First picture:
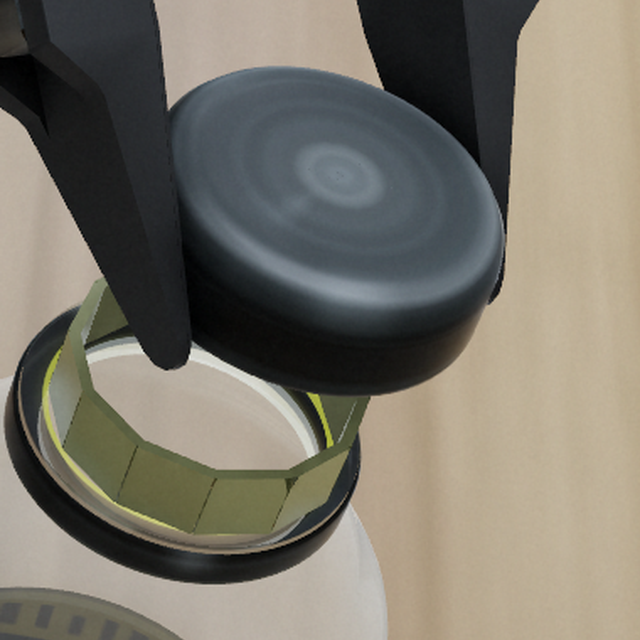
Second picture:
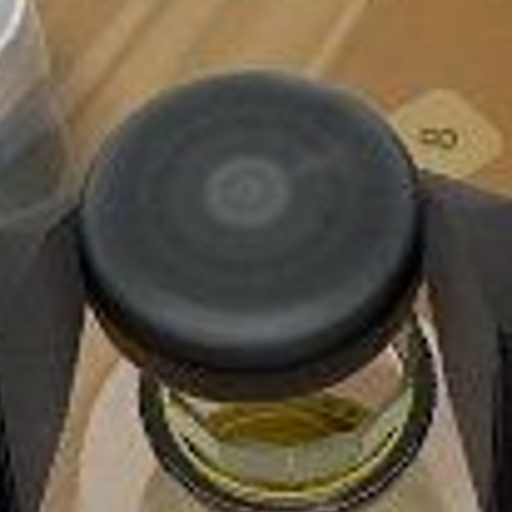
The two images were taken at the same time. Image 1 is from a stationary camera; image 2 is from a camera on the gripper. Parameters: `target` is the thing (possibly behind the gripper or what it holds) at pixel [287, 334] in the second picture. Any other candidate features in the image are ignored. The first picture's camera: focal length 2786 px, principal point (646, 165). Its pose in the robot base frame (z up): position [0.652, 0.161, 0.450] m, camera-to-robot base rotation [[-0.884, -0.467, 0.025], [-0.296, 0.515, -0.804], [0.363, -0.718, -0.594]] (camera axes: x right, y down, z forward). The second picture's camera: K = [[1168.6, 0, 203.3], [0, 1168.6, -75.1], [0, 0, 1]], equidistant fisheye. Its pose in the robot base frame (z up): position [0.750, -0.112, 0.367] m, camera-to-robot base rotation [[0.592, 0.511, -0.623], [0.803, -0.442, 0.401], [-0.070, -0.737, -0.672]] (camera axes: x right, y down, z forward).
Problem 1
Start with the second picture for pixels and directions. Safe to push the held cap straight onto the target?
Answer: Not yet. Shift the held cap 3.7 mm right and 2.0 mm to the near side. Then slide it straight on.
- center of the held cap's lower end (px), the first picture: (302, 261)
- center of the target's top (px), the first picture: (221, 363)
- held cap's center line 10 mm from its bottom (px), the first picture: (330, 197)
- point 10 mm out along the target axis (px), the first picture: (245, 303)
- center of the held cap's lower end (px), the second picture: (253, 253)
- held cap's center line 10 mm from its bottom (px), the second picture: (248, 207)
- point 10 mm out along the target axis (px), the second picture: (286, 297)
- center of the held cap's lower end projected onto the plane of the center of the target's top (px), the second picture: (258, 322)
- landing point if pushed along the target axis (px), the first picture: (257, 370)
